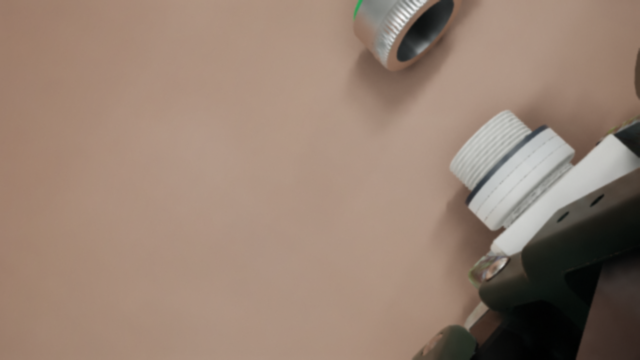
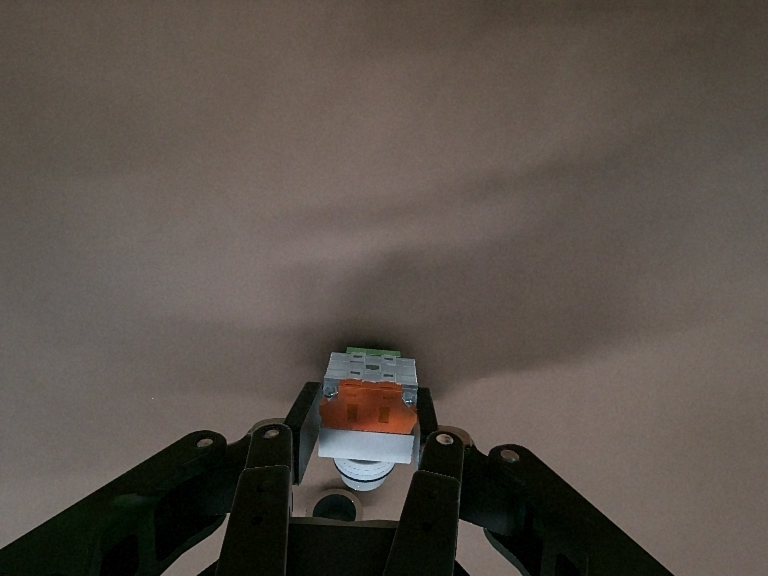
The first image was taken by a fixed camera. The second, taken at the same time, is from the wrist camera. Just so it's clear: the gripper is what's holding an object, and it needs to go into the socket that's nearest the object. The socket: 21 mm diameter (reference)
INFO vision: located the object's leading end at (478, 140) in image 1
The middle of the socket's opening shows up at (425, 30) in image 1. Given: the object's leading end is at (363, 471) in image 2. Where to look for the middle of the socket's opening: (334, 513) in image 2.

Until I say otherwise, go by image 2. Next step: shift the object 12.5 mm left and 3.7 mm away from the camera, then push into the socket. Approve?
Yes. It's already straight, so go ahead.

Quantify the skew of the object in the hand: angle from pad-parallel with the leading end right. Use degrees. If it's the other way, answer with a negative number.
-3
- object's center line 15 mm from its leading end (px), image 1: (522, 182)
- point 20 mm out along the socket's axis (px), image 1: (479, 78)
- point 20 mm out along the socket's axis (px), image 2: (335, 483)
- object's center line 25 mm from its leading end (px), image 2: (367, 427)
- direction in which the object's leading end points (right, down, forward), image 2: [-0.08, 0.93, 0.36]
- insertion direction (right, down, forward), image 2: [-0.07, 0.93, 0.36]
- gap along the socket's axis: 32.4 mm
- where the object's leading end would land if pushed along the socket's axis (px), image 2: (359, 521)
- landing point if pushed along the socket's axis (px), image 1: (390, 57)
